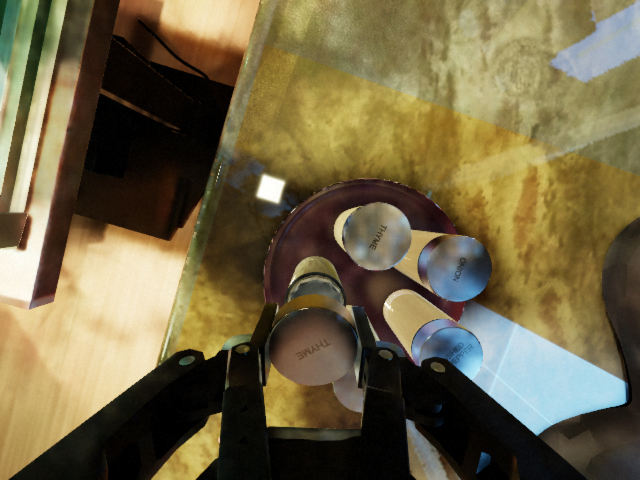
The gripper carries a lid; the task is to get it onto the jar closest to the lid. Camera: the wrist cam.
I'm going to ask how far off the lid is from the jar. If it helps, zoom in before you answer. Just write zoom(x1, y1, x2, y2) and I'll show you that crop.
zoom(200, 250, 370, 420)
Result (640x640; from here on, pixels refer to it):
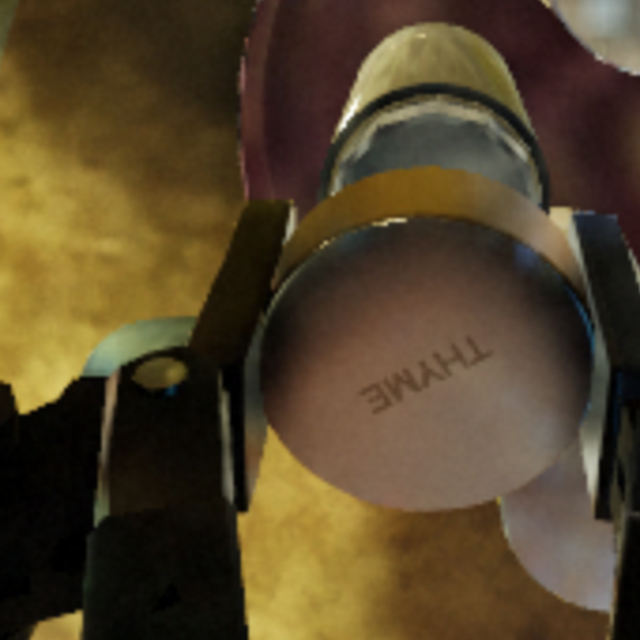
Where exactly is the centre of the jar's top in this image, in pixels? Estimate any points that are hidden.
(435, 219)
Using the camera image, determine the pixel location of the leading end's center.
(428, 309)
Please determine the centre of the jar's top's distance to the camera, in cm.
17.4 cm
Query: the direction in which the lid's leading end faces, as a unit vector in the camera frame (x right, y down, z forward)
[0.01, -0.24, 0.97]
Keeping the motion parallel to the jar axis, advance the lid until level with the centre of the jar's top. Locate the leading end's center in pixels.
(429, 218)
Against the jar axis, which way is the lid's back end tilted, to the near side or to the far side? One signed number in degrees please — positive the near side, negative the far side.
-9
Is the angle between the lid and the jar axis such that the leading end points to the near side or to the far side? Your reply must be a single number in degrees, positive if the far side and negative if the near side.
-9
